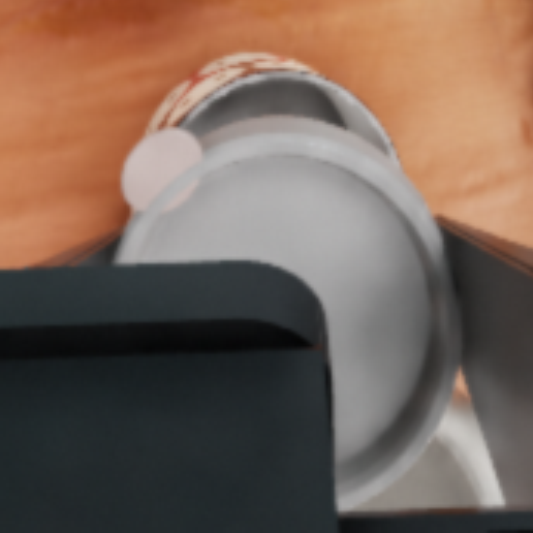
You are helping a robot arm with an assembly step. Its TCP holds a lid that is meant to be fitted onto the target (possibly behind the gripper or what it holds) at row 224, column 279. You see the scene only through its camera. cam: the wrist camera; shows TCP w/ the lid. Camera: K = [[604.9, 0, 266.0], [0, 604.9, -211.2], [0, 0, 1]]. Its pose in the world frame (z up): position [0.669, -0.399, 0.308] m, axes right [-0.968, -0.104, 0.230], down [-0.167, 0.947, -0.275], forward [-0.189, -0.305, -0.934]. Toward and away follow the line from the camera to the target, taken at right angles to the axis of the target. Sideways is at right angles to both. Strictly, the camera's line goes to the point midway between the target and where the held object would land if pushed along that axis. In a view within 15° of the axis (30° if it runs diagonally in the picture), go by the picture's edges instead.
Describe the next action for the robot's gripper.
Tilt the lid's tail end 18° right, pivoting on its leading end. Shift the lid 6 mm right and 5 mm closer to the camera. Then push it straight on.
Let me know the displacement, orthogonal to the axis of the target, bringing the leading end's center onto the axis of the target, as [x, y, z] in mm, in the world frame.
[-1.7, -7.3, 0.0]
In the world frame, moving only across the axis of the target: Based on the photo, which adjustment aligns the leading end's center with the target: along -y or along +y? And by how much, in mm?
-y, 7 mm
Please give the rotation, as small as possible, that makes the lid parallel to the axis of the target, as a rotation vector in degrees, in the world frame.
[13, -13, 0]
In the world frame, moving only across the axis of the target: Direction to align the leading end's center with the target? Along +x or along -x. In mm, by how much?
-x, 2 mm
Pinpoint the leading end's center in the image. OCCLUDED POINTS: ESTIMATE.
x=281, y=288
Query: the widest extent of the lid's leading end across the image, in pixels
360 px
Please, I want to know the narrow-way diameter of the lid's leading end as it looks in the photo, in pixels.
334 px
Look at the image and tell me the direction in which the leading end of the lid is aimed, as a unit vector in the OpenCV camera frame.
[0.01, 0.09, 1.00]
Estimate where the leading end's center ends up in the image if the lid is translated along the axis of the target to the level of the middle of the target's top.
x=268, y=263
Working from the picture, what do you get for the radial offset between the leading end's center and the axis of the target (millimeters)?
8 mm
